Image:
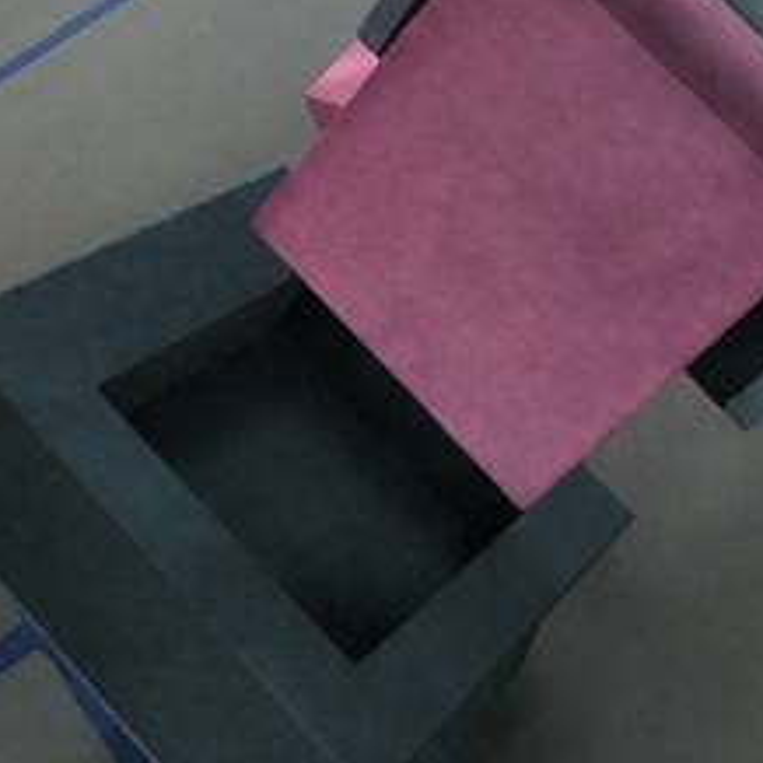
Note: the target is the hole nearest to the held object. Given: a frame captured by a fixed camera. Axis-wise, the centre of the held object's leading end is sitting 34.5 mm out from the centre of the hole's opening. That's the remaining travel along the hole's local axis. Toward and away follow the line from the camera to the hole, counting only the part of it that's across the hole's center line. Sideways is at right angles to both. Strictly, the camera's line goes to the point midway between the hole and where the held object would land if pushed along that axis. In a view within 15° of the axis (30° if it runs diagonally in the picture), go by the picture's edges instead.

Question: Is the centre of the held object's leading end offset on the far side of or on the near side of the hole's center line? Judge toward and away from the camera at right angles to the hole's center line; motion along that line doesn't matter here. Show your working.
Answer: Leading end at [460, 322], hole at [335, 443]
Gap along the axis ≈ 34.5 mm
Pushed straight in, it lands at [362, 442]
Its miss has a component of 17.8 px to the far side
Scale that way ≈ 3.93 px/mm
Offset = 17.8 / 3.93 = 4.5 mm
Answer: Far side
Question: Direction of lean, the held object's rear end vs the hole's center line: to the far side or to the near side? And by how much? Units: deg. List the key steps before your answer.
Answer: Leading end at [460, 322]
50 mm back along its center line: [676, 92]
If it were straight, that would be at [645, 99]
The difference has a component of 31.9 px to the far side
At about 3.15 px/mm, that's 31.9 / 3.15 = 10.1 mm
Its rear end leans asin(10.1 / 50) = 12° that way, so its leading end points to the near side
Answer: Far side, 12°
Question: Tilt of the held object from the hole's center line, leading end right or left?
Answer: Left
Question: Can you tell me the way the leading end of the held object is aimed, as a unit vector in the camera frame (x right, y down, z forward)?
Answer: [-0.57, 0.65, 0.50]
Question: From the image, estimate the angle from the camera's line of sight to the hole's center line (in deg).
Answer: 46°
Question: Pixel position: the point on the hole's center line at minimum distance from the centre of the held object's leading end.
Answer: [433, 322]
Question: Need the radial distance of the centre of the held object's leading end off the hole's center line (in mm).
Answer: 5.7 mm
